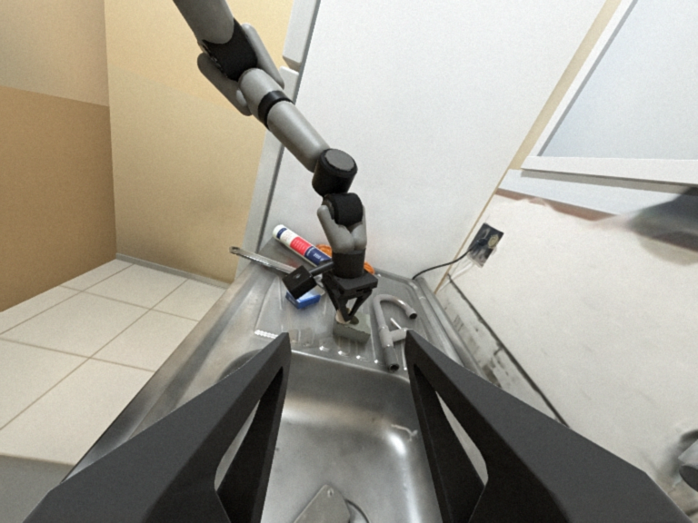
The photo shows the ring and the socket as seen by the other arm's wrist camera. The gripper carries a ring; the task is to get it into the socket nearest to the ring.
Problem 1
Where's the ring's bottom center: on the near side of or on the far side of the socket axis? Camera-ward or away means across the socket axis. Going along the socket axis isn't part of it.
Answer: Near side
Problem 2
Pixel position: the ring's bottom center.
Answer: [342, 319]
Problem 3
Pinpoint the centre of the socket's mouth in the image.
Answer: [351, 319]
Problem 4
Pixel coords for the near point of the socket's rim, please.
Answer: [349, 323]
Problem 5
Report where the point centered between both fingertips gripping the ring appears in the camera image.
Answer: [343, 315]
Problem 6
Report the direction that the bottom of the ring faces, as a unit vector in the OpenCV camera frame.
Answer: [-0.24, 0.90, 0.36]
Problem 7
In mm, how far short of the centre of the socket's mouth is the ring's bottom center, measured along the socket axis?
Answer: 1.4 mm
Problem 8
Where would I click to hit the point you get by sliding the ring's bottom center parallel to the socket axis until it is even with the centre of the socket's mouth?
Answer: [342, 319]
